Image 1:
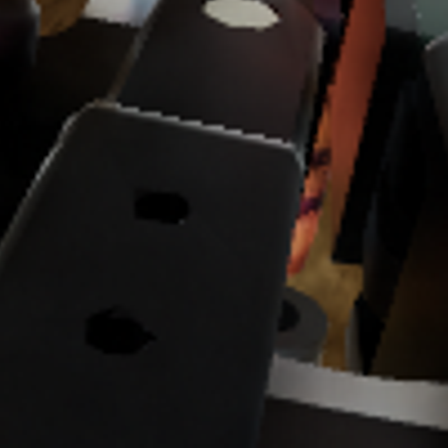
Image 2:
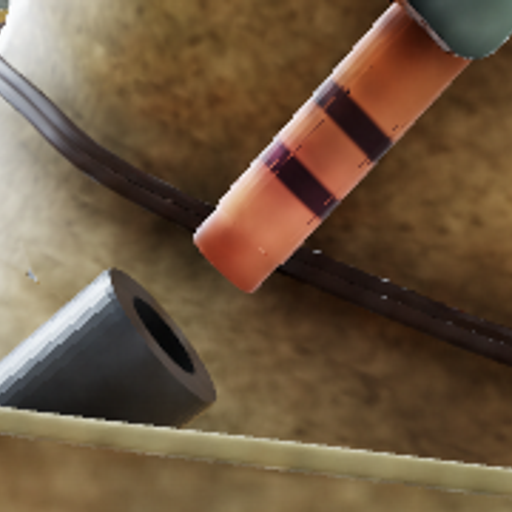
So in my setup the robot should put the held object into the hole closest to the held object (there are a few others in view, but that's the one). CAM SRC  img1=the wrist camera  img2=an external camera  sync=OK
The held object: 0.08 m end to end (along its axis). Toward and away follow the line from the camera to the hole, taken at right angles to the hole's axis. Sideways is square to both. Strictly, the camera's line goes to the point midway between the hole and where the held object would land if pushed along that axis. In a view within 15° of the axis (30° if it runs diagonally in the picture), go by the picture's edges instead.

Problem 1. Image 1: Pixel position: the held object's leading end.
[274, 260]
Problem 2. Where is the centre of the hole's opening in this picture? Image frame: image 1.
[264, 311]
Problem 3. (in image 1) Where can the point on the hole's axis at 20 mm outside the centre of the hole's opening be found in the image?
[296, 166]
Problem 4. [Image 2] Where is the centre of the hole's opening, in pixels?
[164, 335]
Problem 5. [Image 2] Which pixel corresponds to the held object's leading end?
[220, 266]
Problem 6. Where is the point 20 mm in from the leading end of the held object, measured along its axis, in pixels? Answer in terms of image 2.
[376, 93]
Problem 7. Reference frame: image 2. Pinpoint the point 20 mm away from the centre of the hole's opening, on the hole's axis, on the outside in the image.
[333, 197]
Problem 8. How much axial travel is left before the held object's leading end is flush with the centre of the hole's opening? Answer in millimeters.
8.2 mm
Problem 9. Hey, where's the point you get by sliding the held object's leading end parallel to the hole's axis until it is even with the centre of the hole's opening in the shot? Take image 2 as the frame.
[153, 322]
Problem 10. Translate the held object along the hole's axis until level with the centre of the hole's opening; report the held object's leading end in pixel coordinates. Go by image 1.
[261, 318]
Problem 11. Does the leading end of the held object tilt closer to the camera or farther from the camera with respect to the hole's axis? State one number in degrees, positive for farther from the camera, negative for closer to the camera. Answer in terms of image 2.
2
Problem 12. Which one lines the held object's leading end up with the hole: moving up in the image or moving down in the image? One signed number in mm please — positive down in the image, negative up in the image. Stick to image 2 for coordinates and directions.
1.6
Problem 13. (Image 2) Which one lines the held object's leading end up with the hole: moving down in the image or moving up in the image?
down
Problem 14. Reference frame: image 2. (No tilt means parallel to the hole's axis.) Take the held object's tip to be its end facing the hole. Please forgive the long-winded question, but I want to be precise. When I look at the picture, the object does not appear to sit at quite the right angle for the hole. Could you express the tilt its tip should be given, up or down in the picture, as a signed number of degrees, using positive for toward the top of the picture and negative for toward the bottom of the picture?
+8°
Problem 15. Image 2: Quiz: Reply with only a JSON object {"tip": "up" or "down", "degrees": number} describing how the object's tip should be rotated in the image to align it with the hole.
{"tip": "up", "degrees": 8}
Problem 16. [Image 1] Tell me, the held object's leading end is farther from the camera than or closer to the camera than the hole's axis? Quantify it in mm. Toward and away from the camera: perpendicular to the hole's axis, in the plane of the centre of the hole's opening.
closer, 1.6 mm
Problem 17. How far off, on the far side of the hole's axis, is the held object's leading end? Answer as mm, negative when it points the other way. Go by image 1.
-1.6
